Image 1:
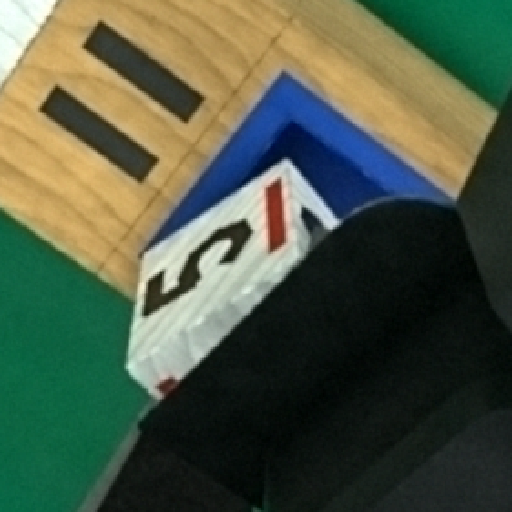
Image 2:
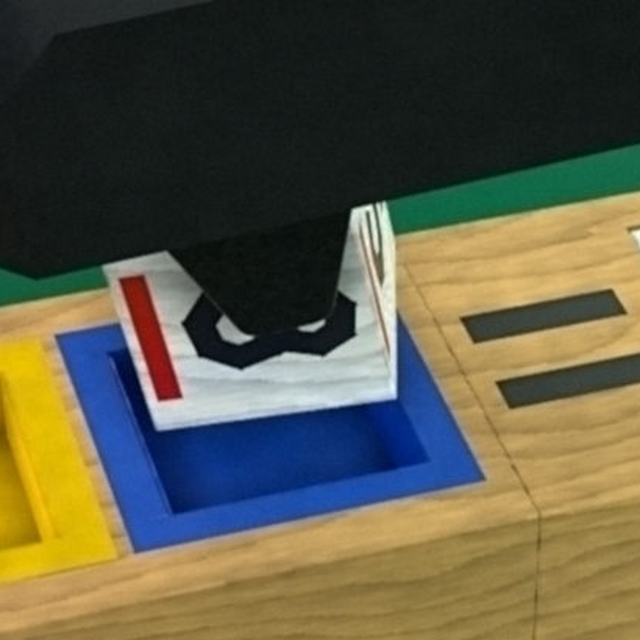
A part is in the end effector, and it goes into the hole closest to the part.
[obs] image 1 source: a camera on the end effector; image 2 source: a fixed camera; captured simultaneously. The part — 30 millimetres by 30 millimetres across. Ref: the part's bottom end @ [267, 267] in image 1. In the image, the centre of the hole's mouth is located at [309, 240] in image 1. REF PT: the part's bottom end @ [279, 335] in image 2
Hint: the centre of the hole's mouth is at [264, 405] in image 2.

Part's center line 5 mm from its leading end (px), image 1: [268, 284]
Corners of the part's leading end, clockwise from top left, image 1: [142, 254], [286, 157], [387, 280], [249, 366]
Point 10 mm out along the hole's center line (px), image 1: [303, 266]
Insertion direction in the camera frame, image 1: [0.08, -0.33, 0.94]
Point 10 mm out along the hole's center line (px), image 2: [262, 343]
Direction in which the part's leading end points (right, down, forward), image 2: [0.14, 0.71, 0.69]
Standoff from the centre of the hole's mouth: 5.7 mm
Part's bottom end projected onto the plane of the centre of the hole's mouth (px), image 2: [280, 371]
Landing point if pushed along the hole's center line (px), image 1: [271, 252]
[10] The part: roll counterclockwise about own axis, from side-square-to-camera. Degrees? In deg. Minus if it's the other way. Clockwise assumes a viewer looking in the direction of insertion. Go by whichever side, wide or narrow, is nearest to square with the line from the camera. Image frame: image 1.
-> 33.9
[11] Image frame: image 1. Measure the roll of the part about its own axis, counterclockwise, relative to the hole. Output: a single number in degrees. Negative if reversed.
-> -17.9
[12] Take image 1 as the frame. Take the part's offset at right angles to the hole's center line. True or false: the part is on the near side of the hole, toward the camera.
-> False
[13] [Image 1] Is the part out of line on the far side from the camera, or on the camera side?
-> On the far side from the camera, 4.0 mm.
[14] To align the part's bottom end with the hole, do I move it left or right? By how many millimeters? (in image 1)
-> Right, 5.9 mm
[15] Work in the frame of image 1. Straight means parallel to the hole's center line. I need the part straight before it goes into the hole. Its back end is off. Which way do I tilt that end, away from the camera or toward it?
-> Toward the camera.
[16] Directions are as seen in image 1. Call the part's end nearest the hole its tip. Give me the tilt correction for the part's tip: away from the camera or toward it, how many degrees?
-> Away from the camera, 4.5°
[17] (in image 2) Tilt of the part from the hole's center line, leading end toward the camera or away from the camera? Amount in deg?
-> Away, 2.9 degrees
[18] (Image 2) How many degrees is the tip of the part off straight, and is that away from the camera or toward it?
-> 2.9°, away from the camera
